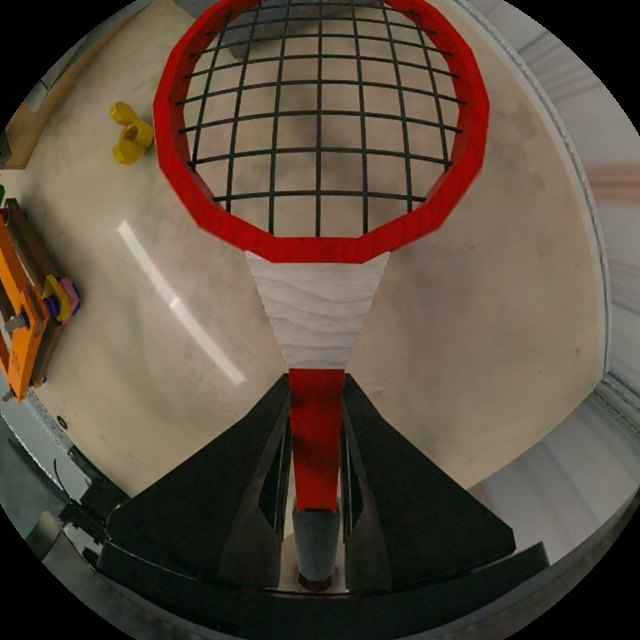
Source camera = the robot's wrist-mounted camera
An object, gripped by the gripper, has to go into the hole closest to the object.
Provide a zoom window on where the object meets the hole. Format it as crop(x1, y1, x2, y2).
crop(280, 500, 380, 600)
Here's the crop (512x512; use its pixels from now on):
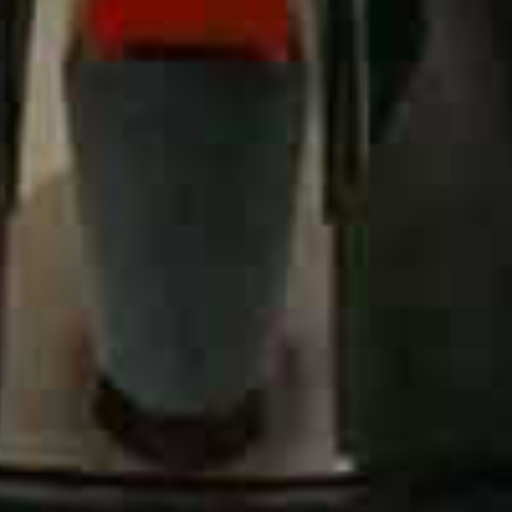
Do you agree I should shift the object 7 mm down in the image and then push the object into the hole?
Not yet. Tilt the object's back end 3° right and 8° down in the image, pivoting on its leading end. Then make that move, and guide it straight in.
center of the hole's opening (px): (186, 390)
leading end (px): (188, 344)
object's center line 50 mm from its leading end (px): (188, 196)
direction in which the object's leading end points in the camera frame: [-0.01, 0.98, 0.21]
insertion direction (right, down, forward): [-0.06, 0.94, 0.34]
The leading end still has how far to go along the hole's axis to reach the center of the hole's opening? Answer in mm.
Unclear from nearly end-on: roughly 0 to 12 mm. A side view would help.
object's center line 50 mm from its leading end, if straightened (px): (212, 246)
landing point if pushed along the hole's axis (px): (186, 352)
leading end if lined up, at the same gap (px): (188, 383)
